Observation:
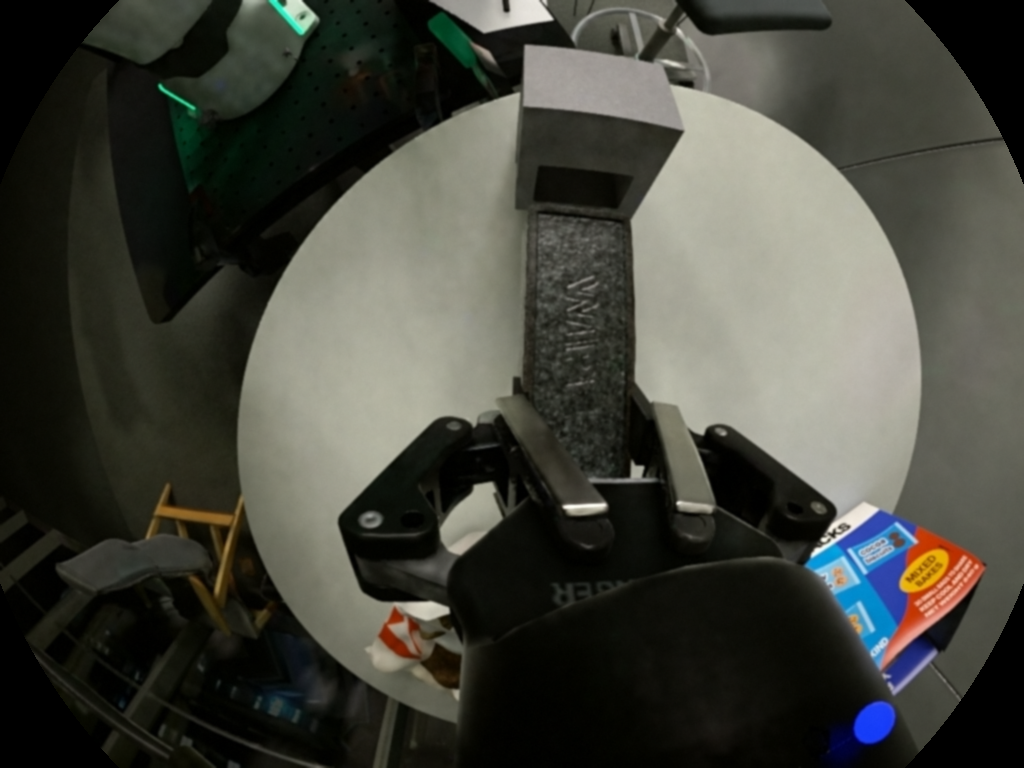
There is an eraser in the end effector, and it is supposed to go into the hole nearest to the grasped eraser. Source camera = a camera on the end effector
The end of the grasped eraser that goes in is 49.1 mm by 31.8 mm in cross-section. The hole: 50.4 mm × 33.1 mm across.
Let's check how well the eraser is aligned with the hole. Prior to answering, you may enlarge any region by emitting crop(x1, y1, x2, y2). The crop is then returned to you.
crop(320, 110, 780, 570)
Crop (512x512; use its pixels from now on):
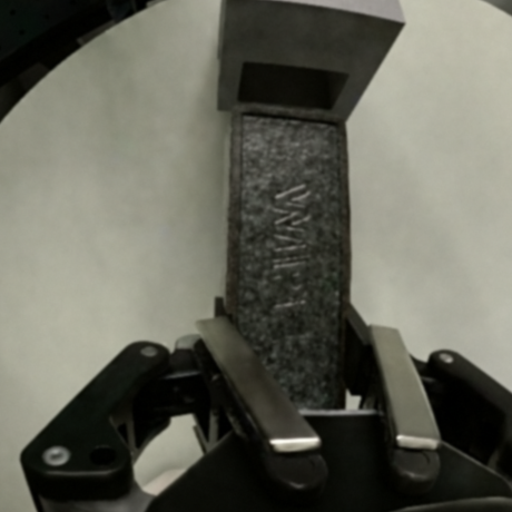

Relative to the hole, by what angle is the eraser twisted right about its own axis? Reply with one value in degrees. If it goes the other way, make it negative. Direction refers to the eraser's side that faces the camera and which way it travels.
1

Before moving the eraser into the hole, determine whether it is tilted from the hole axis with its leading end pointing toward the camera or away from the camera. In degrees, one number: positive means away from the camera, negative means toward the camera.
-5

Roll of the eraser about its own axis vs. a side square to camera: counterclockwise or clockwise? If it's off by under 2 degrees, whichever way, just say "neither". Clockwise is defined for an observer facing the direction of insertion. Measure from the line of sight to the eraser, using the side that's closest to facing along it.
clockwise

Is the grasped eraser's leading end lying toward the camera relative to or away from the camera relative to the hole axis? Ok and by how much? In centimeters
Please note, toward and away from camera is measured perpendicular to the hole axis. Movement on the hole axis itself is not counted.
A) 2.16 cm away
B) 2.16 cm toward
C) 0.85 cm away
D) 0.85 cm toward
D

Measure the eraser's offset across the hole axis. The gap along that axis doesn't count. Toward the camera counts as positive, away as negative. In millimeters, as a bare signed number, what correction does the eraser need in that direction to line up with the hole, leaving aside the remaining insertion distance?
-8.5

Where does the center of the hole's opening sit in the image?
(291, 87)

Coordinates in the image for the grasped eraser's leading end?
(282, 123)

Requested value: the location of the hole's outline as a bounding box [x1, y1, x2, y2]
[236, 61, 350, 110]

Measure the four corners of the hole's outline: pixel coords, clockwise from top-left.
(242, 61), (350, 73), (331, 110), (236, 101)

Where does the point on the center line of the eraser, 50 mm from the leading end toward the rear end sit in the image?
(283, 232)

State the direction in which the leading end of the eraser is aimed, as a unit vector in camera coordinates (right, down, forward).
[0.03, -1.00, 0.04]

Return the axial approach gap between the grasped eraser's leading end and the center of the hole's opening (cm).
2.73 cm

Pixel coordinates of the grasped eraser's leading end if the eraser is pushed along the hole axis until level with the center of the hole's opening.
(280, 76)
